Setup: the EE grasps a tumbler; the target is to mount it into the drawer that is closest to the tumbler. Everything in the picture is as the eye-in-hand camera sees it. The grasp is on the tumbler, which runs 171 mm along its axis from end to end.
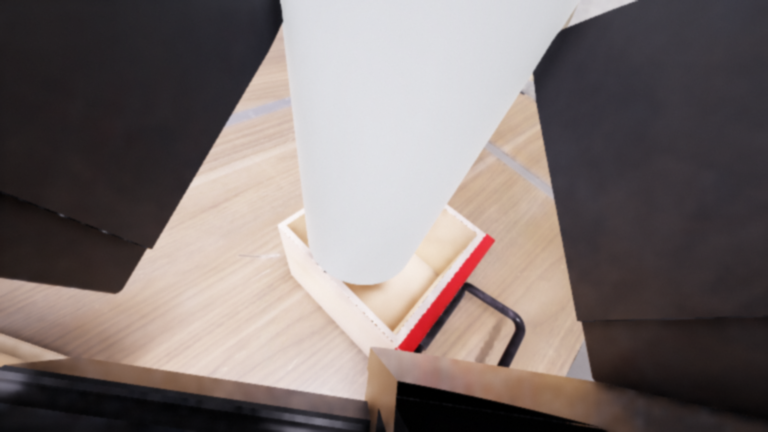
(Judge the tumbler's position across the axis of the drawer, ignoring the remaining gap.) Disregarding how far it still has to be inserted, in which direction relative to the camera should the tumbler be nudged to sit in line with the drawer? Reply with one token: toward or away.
away

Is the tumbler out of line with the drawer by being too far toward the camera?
Yes

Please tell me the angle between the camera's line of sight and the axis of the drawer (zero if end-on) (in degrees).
33

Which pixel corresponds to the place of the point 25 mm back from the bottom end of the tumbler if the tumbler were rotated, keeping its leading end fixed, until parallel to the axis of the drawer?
[366, 217]

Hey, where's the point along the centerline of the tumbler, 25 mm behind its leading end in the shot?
[367, 214]

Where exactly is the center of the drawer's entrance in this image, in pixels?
[388, 230]

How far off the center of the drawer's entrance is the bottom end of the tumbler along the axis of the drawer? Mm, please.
5.3 mm

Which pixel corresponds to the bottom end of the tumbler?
[361, 237]

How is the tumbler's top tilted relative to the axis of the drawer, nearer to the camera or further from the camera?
further

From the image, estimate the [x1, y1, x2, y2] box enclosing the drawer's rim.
[285, 160, 477, 336]

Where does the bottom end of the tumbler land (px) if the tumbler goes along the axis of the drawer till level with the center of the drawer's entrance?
[361, 241]

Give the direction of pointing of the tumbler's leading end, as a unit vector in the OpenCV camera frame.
[-0.20, 0.63, 0.75]

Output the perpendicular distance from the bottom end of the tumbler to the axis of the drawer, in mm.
23.0
